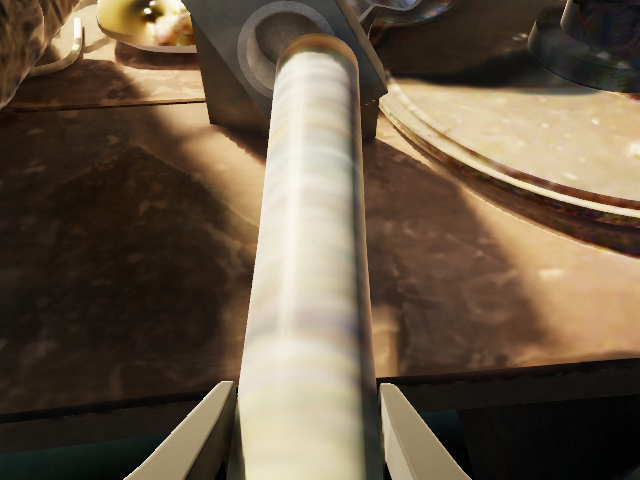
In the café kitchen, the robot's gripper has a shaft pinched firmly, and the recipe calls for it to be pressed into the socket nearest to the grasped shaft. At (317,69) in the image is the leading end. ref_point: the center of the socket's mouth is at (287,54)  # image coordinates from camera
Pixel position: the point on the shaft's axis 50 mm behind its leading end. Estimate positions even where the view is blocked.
(314,168)
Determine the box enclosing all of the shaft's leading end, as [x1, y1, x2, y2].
[276, 31, 358, 104]
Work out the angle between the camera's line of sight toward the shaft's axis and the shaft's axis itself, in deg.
32°
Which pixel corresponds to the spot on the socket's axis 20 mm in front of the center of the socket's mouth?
(283,75)
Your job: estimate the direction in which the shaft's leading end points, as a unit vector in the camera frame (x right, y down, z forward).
[0.01, -0.76, 0.65]
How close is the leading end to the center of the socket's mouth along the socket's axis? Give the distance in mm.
6 mm
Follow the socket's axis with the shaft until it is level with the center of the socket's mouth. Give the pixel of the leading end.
(317,64)
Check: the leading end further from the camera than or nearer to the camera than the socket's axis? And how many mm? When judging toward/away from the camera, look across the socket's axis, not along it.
further, 2 mm
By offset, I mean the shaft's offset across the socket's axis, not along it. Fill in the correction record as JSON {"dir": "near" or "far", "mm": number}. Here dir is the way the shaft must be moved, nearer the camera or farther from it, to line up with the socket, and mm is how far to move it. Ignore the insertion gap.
{"dir": "near", "mm": 2}
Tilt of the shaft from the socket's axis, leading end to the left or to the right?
left
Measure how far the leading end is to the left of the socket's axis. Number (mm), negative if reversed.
-11
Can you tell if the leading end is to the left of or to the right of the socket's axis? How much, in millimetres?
right, 11 mm
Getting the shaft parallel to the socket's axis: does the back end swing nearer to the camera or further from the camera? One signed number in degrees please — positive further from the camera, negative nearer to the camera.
-12
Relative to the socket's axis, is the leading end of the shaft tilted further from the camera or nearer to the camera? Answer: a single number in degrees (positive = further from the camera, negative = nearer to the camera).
-12
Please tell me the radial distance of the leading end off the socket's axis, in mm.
11 mm
